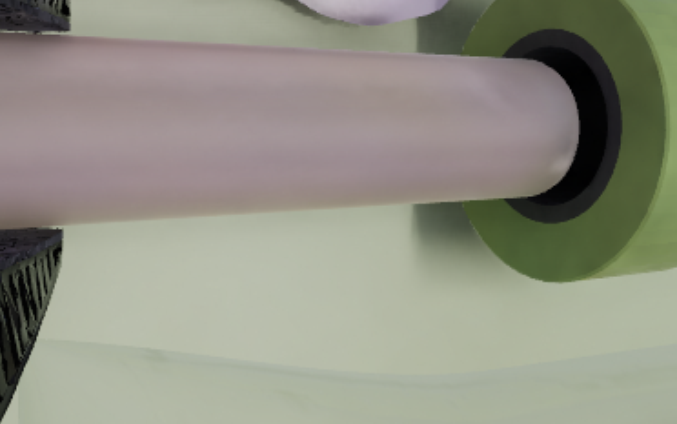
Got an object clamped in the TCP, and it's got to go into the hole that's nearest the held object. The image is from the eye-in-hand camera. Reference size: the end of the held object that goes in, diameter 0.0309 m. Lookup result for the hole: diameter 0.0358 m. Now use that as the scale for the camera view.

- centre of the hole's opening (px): [546, 125]
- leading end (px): [532, 127]
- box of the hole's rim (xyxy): [491, 46, 607, 205]
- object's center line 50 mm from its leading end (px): [351, 128]
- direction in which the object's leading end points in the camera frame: [0.70, 0.03, 0.72]
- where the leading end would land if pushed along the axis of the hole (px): [537, 127]
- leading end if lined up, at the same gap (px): [542, 125]
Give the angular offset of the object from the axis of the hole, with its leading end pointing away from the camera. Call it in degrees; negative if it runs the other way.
1
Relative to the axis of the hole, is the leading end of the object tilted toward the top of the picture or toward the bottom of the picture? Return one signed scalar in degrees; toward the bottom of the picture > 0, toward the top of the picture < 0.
0
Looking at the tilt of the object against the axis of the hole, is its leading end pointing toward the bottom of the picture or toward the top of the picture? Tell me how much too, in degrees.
0 degrees
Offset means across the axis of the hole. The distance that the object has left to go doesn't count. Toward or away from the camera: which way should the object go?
Toward the camera
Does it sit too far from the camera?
Yes.
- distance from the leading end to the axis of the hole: 3.1 mm
